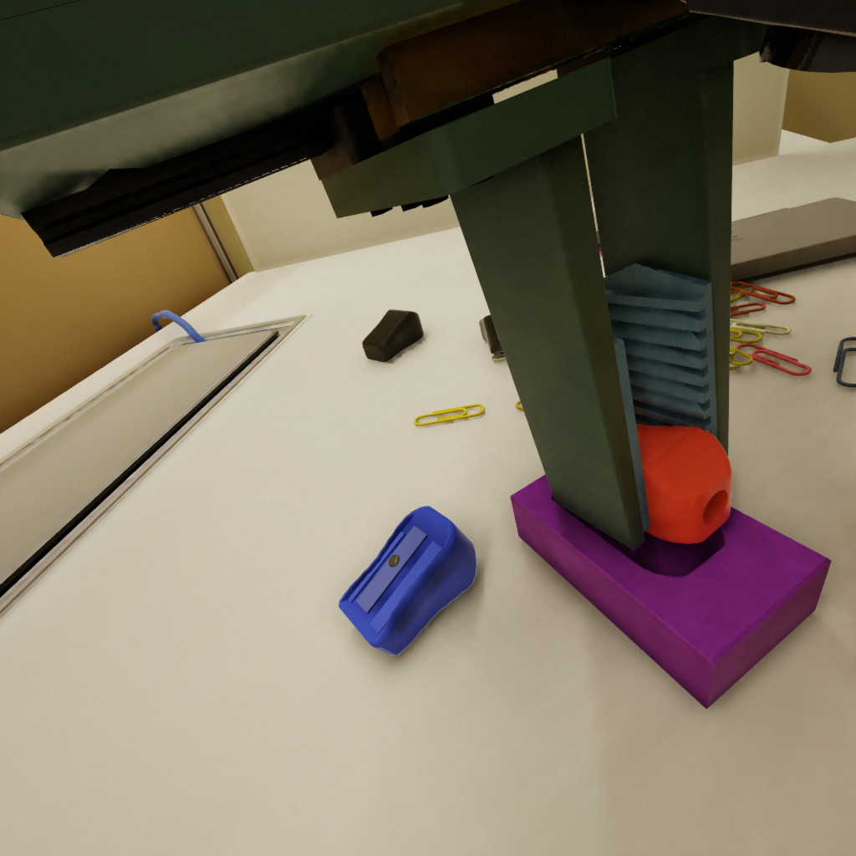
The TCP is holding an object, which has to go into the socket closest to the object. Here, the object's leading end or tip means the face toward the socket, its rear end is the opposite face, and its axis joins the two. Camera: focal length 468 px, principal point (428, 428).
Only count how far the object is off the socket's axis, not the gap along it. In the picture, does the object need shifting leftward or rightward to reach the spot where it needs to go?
It needs shifting leftward.

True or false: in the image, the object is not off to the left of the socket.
True

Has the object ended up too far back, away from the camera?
Yes

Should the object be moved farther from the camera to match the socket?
No

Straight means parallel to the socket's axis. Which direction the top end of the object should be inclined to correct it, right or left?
It should be inclined to the right.

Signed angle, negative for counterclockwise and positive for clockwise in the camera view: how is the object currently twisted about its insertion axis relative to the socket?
-3°
